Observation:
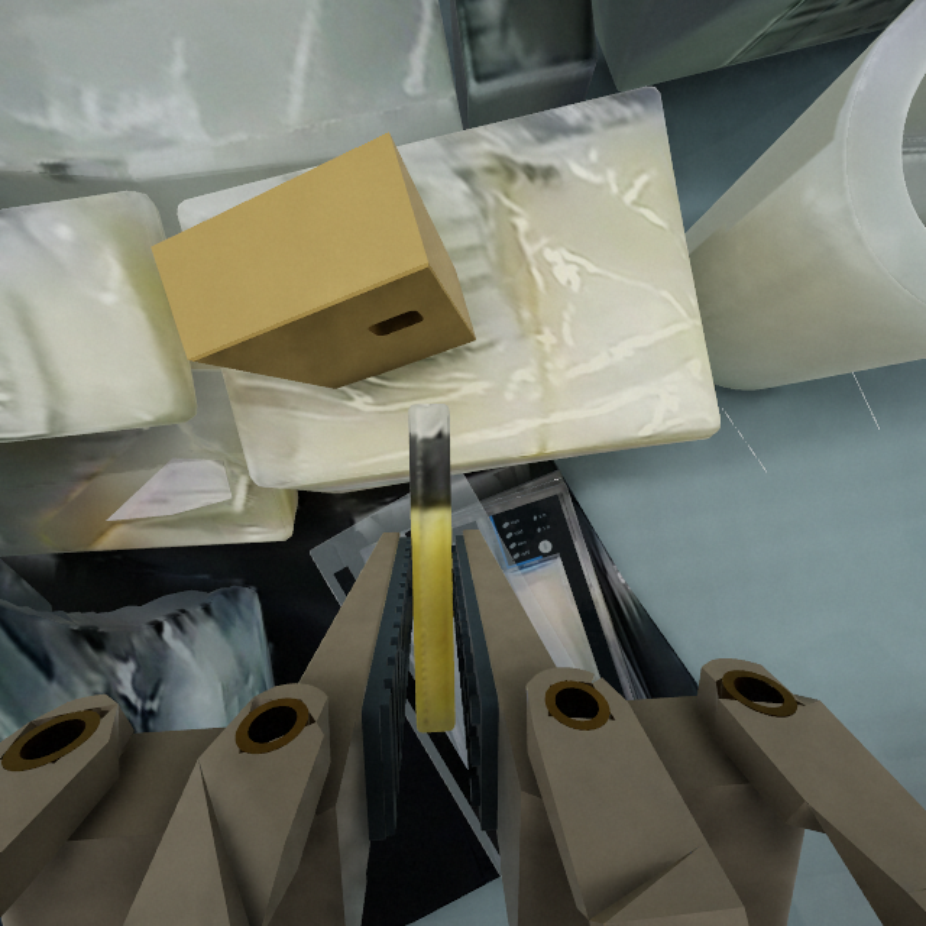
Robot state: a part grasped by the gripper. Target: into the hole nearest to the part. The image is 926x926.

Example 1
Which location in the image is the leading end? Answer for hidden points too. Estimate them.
[429, 404]
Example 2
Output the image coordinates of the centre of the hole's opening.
[396, 323]
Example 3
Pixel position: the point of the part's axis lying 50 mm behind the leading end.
[433, 602]
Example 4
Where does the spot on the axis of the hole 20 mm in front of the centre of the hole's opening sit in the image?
[420, 400]
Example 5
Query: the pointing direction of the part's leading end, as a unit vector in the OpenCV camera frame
[-0.02, -1.00, -0.07]
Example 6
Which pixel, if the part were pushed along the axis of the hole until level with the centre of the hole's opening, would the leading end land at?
[402, 317]
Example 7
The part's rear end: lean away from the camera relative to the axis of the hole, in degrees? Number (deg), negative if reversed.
3
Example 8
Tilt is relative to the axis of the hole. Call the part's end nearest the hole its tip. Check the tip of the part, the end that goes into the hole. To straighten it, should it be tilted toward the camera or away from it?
Away from it
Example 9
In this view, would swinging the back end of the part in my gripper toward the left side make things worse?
Yes
